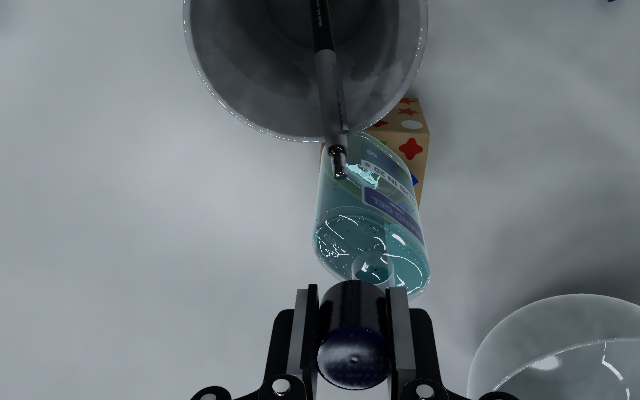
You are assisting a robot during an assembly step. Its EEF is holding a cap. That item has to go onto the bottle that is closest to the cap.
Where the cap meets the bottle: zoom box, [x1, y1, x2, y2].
[220, 170, 450, 400]
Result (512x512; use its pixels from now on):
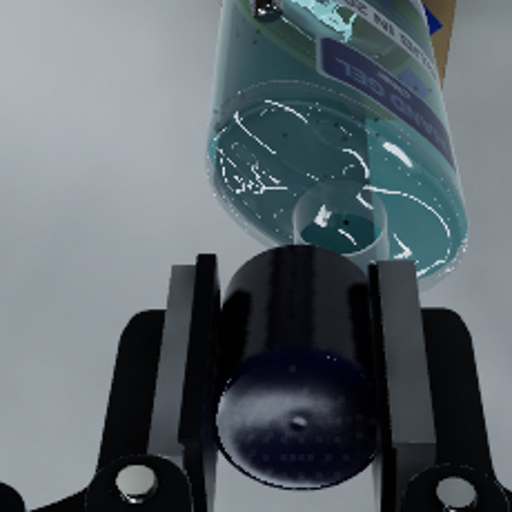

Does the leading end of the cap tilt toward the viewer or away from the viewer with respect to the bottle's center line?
away

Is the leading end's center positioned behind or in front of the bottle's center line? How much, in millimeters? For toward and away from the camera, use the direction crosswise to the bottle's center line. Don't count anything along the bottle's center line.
behind, 3 mm

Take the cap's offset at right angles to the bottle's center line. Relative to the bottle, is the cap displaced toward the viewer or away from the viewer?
Away from the viewer

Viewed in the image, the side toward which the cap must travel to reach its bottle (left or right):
Right

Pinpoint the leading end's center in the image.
(300, 309)

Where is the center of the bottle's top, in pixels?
(338, 218)

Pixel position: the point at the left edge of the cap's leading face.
(222, 309)

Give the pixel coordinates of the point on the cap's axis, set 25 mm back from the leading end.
(298, 417)

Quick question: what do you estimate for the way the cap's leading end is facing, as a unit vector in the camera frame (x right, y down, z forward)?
[0.07, -0.41, 0.91]

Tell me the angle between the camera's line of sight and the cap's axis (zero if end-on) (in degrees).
35 deg

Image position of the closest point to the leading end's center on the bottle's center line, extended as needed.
(342, 291)

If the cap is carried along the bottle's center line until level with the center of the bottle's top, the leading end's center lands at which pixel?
(300, 235)

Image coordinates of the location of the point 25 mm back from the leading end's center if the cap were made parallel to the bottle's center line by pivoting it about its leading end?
(300, 427)
